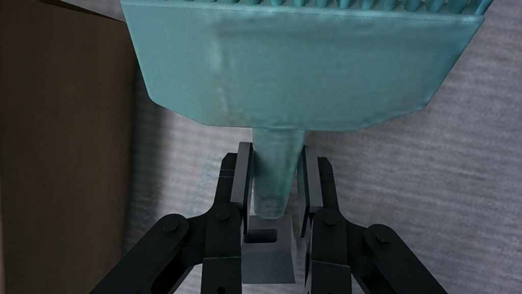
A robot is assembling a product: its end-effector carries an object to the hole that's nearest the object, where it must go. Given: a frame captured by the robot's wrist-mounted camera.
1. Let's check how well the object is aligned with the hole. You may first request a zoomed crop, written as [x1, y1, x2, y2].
[170, 80, 370, 280]
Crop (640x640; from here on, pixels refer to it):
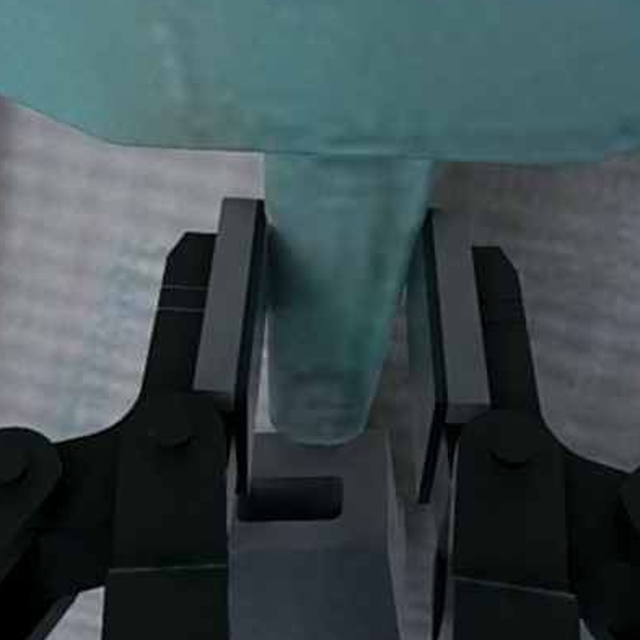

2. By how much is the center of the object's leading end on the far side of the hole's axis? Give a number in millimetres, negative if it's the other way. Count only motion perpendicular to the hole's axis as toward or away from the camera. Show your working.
Leading end at (316, 425), hole at (289, 498)
Gap along the axis ≈ 14.9 mm
Pushed straight in, it lands at (325, 475)
Its miss has a component of 14.9 px to the far side
Scale that way ≈ 4.17 px/mm
Offset = 14.9 / 4.17 = 3.6 mm
=> +3.6

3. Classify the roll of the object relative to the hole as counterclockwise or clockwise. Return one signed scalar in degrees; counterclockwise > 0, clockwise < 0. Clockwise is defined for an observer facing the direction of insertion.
+1

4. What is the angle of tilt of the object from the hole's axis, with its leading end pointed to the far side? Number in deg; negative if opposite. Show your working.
Leading end at (316, 425)
50 mm back along its center line: (336, 266)
If it were straight, that would be at (278, 219)
The difference has a component of 47.5 px to the near side
At about 4.11 px/mm, that's 47.5 / 4.11 = 11.6 mm
Its rear end leans asin(11.6 / 50) = 13° that way, so its leading end points to the far side
=> +13

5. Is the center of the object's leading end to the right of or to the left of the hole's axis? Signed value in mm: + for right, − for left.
+7.7

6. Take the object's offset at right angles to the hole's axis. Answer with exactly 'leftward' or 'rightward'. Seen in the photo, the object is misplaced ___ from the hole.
rightward

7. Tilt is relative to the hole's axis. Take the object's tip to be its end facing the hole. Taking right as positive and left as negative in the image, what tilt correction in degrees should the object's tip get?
8°
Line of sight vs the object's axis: 29°
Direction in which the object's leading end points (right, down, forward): [-0.04, 0.64, 0.77]
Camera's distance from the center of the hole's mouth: 22.0 cm
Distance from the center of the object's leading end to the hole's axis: 8.5 mm
